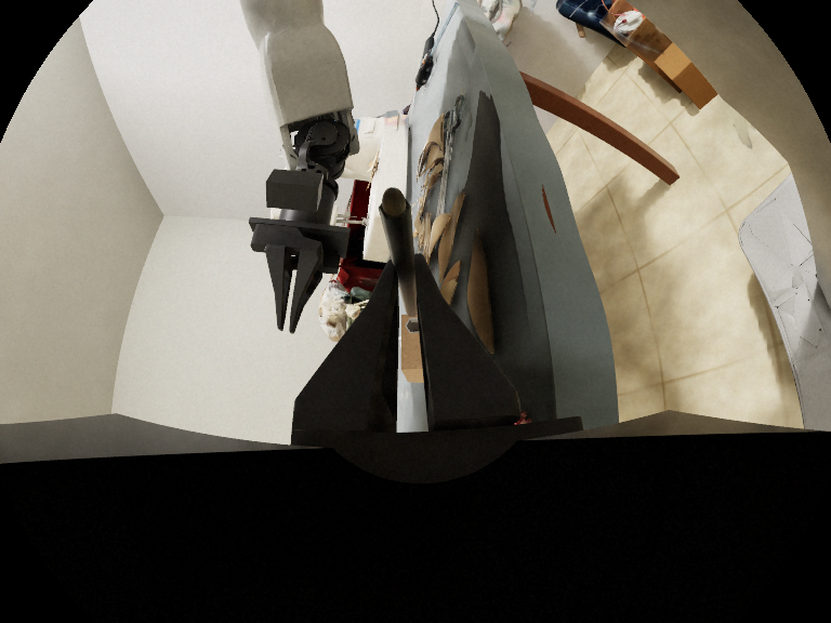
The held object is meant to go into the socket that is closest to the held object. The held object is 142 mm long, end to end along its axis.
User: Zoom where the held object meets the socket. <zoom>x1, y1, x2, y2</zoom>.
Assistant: <zoom>340, 260, 450, 370</zoom>
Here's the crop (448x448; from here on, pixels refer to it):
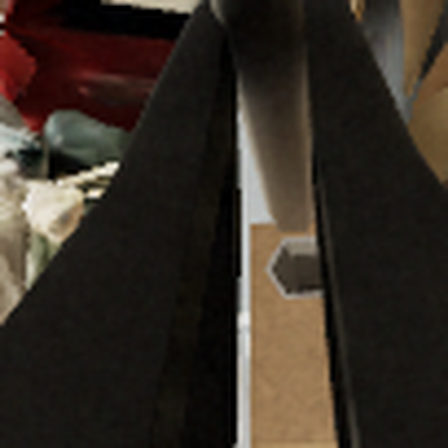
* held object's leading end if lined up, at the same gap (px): (281, 192)
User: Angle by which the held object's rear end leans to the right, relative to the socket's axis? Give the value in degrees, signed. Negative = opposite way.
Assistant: 1
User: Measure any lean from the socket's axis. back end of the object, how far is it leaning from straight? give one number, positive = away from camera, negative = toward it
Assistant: -17°
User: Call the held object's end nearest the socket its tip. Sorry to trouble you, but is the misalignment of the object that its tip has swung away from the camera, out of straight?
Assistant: Yes
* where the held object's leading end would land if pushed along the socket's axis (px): (312, 283)
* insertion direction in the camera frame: [0.12, 0.48, 0.87]
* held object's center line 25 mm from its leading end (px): (286, 174)
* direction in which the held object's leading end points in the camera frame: [0.02, 0.21, 0.98]
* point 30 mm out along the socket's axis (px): (280, 188)
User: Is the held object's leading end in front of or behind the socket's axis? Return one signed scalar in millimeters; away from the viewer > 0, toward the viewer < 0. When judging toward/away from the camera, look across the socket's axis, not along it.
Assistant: -3.9
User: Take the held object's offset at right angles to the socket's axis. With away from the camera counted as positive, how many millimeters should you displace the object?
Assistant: 3.9 mm
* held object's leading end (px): (292, 210)
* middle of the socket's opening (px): (302, 266)
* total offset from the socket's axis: 4.1 mm
